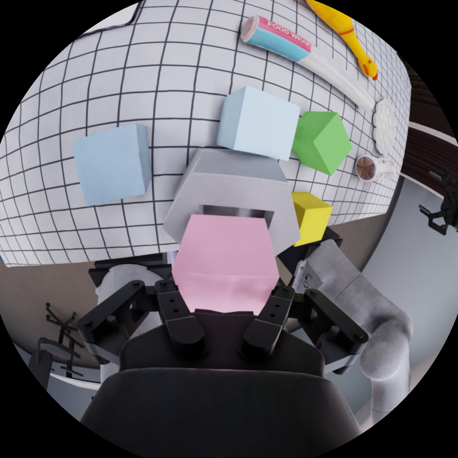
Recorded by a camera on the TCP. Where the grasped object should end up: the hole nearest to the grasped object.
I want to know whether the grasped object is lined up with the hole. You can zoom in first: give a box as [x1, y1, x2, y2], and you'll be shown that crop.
[140, 180, 300, 340]
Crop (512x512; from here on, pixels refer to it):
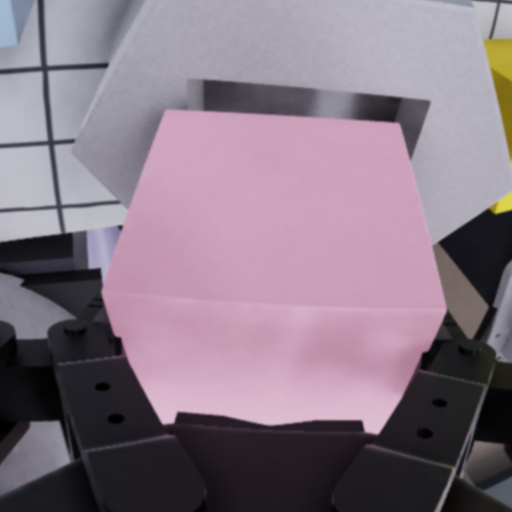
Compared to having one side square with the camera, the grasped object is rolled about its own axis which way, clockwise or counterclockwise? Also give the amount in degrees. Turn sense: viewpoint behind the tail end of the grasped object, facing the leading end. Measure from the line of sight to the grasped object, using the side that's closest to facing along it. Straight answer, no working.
Clockwise, 1 deg
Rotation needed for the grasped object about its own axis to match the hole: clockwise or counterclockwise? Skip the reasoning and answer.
Clockwise
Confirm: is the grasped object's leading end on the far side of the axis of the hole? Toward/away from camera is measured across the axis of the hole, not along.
Yes
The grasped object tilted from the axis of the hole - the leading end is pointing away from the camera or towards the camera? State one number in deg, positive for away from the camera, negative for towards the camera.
9
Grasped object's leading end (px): [277, 204]
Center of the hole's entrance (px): [298, 172]
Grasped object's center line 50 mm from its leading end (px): [271, 328]
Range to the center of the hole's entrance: 18.2 cm
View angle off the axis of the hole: 48 deg
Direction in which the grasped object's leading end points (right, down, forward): [0.02, -0.60, 0.80]
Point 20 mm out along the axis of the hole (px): [297, 220]
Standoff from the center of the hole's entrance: 10.0 mm
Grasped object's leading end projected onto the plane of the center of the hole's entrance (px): [278, 181]
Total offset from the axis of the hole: 8.3 mm
